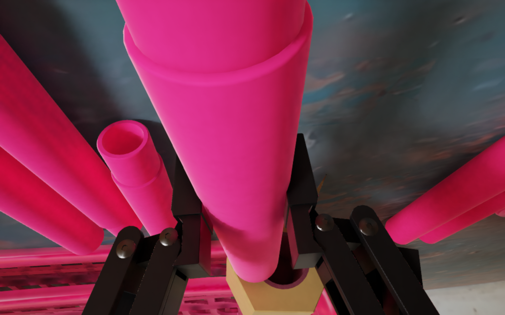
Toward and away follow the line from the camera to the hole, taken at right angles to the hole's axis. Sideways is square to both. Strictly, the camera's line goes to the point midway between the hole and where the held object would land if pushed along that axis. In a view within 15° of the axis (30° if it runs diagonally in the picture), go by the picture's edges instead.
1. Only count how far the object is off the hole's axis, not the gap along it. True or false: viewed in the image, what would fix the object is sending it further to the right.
True

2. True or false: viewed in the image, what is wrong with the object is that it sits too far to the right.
False

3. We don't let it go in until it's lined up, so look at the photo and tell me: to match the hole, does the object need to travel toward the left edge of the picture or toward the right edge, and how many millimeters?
Toward the right edge, 13.7 mm

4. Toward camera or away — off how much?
6.7 mm toward the camera.

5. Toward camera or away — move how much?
6.7 mm away from the camera.

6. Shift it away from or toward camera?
Away

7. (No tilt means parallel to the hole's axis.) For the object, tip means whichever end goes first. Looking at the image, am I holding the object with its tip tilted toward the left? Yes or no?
No

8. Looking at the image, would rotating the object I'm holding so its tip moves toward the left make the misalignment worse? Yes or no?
No

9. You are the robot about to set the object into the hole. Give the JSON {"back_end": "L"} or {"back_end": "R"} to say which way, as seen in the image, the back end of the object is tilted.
{"back_end": "L"}

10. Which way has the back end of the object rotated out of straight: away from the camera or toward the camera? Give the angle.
Toward the camera, 6°

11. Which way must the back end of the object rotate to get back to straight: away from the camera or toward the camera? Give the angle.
Away from the camera, 6°

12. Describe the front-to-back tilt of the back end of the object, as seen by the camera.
Leaning toward the camera
